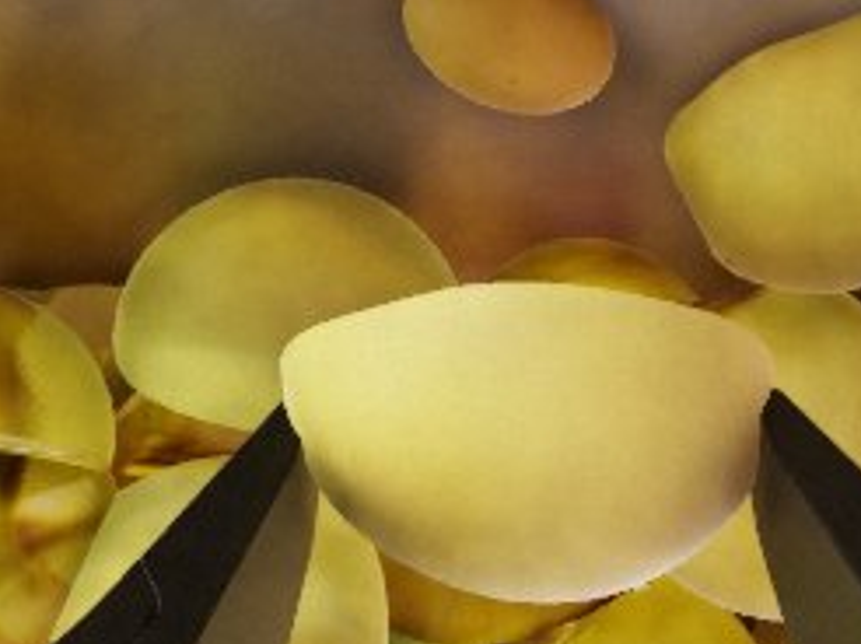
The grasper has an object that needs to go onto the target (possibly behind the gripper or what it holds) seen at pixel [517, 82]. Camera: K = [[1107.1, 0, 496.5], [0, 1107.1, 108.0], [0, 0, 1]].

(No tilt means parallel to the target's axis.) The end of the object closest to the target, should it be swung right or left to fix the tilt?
It should be swung left.

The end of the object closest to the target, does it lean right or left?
It leans right.

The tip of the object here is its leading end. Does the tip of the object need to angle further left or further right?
Further left

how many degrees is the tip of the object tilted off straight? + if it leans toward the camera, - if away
+12°

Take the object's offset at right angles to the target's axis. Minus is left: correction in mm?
4.7 mm

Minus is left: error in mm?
-4.7 mm

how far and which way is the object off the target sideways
4.7 mm left

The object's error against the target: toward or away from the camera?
Away
